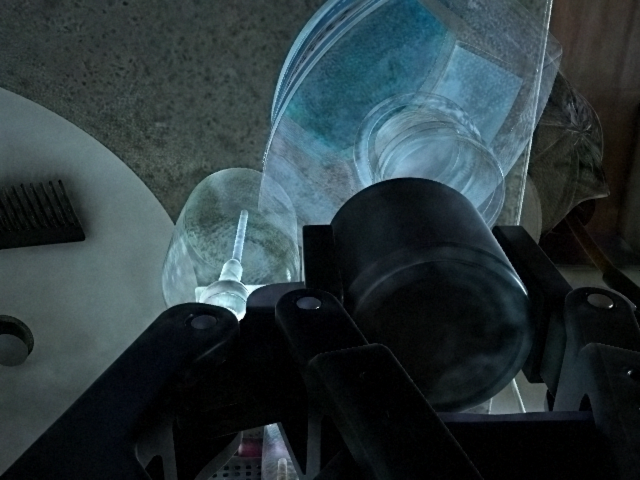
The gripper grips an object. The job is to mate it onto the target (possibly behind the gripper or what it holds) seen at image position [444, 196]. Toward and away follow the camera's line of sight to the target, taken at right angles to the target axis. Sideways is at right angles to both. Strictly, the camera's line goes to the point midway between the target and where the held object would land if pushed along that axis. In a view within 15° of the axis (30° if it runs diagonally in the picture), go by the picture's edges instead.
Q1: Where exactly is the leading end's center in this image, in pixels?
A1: (405, 253)
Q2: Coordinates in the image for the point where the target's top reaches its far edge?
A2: (468, 246)
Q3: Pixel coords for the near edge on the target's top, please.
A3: (418, 141)
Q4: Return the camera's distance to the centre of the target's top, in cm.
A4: 19.5 cm
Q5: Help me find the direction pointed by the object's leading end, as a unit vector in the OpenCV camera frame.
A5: [-0.04, -0.38, 0.92]
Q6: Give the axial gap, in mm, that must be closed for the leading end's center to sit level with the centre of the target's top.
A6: 18.8 mm
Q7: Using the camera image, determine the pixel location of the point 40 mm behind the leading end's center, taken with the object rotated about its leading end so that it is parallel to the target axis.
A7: (435, 333)
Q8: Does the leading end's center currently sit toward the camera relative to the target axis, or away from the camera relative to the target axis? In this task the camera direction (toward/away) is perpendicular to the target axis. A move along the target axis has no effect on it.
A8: Away
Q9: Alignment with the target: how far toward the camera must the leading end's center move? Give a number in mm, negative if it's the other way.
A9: 1.8
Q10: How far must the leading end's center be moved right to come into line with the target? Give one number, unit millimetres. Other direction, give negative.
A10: 15.9
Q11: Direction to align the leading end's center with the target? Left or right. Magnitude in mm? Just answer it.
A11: Right, 15.9 mm
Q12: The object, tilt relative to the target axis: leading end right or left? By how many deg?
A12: 0 degrees
